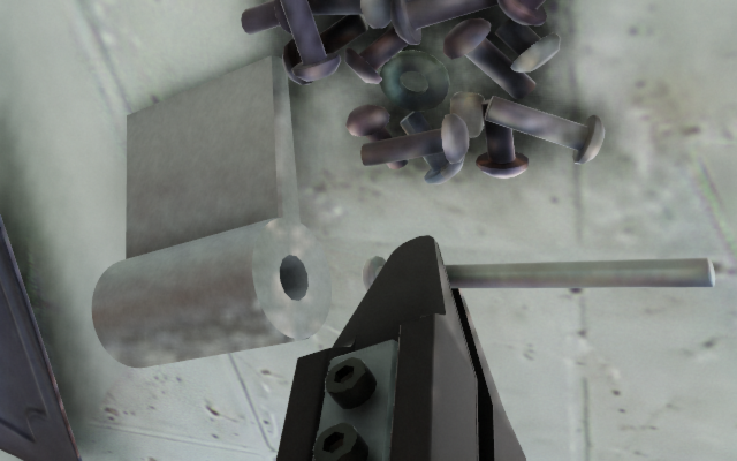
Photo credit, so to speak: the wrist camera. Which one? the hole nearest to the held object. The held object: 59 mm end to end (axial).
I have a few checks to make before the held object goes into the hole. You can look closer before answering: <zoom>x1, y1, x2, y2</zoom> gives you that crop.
<zoom>210, 91, 580, 461</zoom>
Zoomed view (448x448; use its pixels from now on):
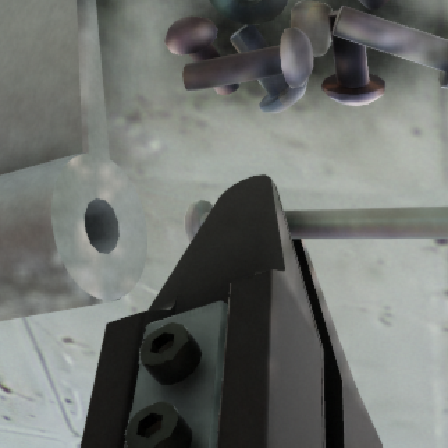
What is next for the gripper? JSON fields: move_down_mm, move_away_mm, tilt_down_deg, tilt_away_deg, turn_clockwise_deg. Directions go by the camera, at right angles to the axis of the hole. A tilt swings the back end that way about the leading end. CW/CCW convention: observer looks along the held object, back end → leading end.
{"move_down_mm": -2.5, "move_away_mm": -2.8, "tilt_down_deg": -8, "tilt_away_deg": 10, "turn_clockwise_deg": 0}
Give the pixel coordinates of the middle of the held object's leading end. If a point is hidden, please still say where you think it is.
[192, 223]
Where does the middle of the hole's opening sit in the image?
[102, 225]
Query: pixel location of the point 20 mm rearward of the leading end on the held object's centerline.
[304, 221]
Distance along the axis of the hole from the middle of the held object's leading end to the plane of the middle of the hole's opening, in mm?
13.8 mm
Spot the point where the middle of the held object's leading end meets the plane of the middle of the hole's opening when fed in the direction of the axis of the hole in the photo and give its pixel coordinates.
[117, 239]
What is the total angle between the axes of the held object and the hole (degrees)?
13
